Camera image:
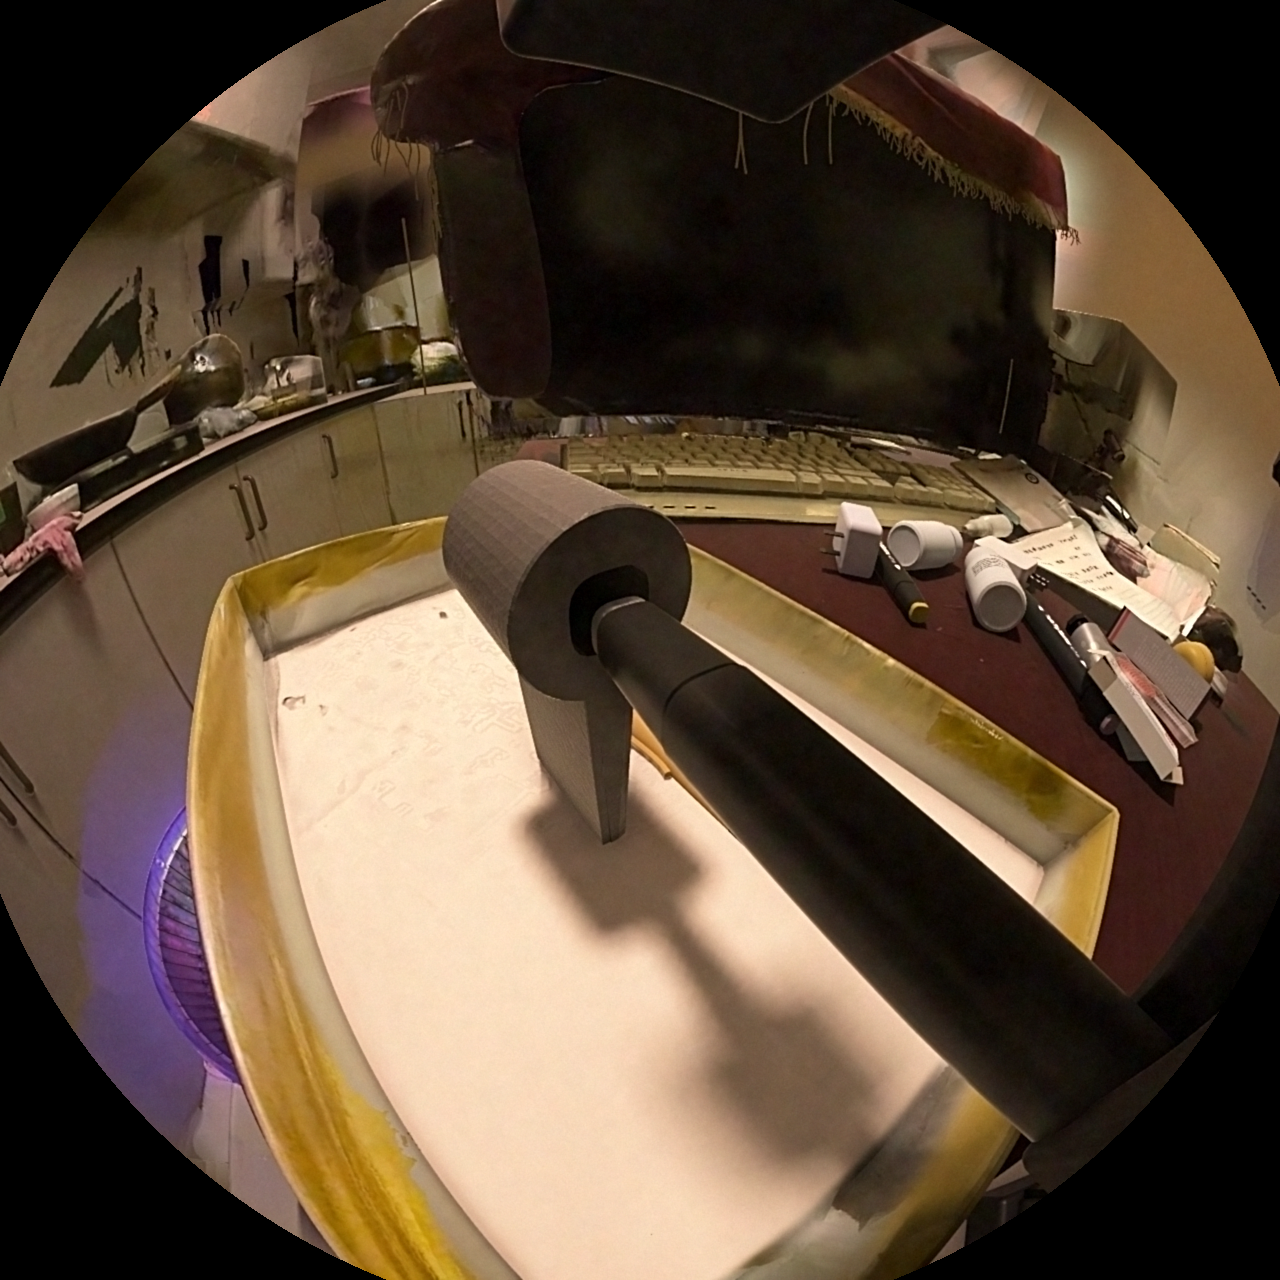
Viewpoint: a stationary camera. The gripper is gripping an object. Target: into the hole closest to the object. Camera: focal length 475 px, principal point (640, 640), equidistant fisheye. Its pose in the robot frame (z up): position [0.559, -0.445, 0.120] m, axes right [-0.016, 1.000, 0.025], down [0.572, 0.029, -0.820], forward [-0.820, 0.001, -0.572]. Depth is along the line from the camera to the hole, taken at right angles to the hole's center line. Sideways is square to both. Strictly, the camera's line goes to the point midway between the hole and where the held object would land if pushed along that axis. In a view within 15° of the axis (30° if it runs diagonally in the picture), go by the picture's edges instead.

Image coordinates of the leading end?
(618, 625)
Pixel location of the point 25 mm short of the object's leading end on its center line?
(704, 708)
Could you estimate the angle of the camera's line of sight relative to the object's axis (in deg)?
41.5
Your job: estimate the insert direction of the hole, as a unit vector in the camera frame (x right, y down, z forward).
[-0.59, -0.47, 0.65]
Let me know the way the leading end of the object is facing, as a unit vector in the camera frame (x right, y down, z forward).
[-0.51, -0.49, 0.71]
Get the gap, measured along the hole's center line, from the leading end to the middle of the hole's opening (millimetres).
2
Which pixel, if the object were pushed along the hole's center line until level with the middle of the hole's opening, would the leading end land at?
(611, 619)
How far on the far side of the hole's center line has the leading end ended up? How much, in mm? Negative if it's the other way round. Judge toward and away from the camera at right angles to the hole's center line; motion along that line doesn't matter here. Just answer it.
+1
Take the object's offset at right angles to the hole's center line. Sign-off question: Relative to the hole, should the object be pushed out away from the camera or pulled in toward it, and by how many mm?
In toward the camera, 1 mm
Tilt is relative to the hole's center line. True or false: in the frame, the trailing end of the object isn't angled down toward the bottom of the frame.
False
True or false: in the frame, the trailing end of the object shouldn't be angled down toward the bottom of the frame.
True
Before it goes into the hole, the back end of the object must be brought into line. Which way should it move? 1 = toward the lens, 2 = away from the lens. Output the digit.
2
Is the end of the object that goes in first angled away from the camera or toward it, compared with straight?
away
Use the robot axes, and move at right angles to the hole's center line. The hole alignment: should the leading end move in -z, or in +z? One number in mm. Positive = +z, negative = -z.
+2
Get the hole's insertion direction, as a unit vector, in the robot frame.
[-0.80, -0.60, 0.00]
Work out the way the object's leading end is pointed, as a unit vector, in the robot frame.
[-0.85, -0.52, -0.02]
